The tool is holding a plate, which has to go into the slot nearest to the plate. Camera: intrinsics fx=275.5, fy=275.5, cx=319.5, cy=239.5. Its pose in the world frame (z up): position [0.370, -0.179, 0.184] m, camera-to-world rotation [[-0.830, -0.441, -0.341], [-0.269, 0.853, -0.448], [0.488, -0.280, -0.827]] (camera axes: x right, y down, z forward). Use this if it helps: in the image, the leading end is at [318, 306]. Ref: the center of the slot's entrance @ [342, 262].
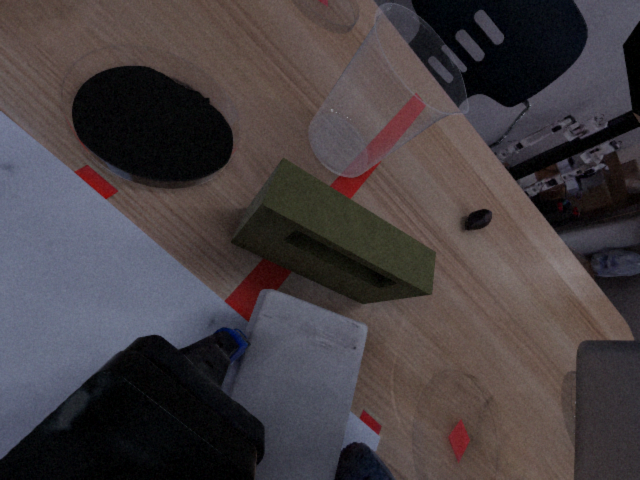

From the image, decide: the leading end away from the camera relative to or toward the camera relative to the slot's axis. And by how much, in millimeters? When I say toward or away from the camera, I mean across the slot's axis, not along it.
away, 7.4 mm
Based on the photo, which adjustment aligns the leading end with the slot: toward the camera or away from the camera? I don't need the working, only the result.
toward
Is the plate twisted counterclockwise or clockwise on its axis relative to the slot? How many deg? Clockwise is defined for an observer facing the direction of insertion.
0 degrees
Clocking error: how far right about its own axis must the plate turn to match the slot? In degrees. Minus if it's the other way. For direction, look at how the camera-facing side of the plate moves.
0
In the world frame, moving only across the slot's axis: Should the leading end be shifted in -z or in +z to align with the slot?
+z
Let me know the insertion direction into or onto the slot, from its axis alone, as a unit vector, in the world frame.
[0.00, -1.00, 0.00]
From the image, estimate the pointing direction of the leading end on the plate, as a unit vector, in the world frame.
[0.04, -0.99, 0.10]
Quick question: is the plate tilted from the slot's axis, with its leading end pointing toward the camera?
yes
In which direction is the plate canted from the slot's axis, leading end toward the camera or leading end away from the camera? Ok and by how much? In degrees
toward, 6 degrees
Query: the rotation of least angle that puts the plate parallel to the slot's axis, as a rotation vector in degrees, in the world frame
[6, 0, -2]
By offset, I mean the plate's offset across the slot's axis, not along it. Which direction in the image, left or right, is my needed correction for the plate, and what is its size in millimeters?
Right, 6.3 mm
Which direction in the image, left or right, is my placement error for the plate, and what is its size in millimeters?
Left, 6.3 mm
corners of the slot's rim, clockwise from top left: [282, 240], [296, 229], [398, 283], [378, 288]
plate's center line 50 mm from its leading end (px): [287, 410]
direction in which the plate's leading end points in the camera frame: [0.29, -0.89, 0.35]
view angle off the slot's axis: 67 degrees
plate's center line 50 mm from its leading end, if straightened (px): [287, 413]
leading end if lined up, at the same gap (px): [330, 306]
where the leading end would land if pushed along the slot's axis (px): [330, 264]
